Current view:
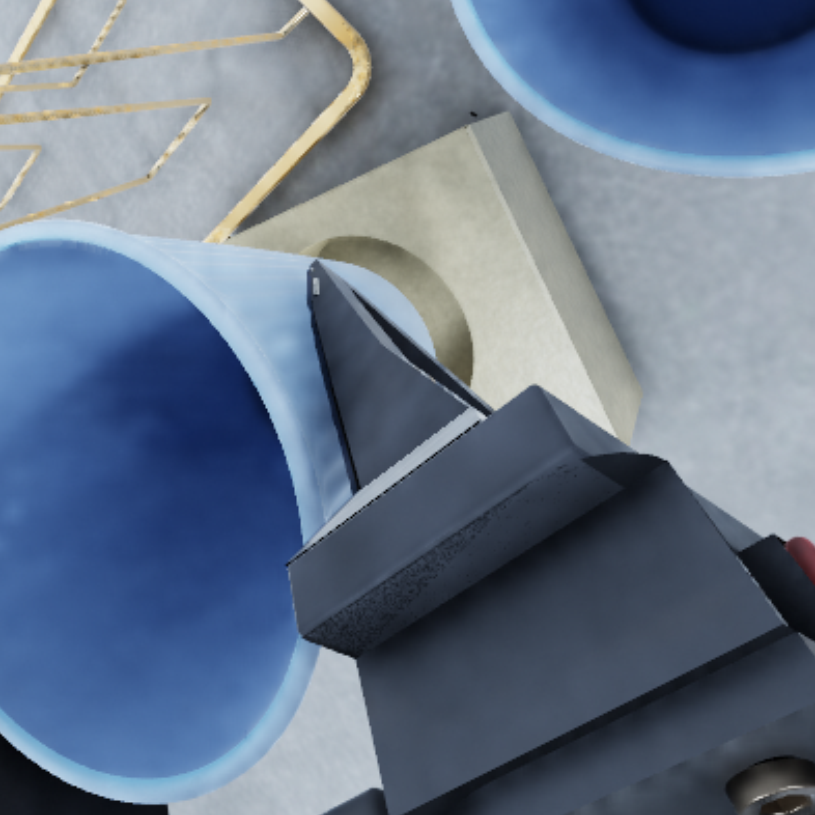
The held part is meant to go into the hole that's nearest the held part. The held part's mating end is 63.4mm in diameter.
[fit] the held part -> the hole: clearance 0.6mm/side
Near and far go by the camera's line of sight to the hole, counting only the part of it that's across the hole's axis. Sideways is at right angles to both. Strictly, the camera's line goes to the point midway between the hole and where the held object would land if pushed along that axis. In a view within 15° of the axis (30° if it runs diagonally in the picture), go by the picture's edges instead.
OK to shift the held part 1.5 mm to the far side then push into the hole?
Not yet. Swing the held part's tail end 5° toward the bottom of the picture and 9° to the far side, pivoting on its leading end. Then make that move, and guide it straight in.
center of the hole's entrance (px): (362, 342)
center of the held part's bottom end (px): (334, 364)
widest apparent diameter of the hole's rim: 226 px
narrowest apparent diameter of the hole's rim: 187 px
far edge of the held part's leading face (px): (264, 420)
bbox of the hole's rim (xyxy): [267, 236, 473, 445]
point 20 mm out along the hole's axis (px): (332, 366)
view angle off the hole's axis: 31°
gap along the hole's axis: 21.2 mm
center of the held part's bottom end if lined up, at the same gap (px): (331, 368)
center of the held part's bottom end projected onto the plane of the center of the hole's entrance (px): (365, 339)
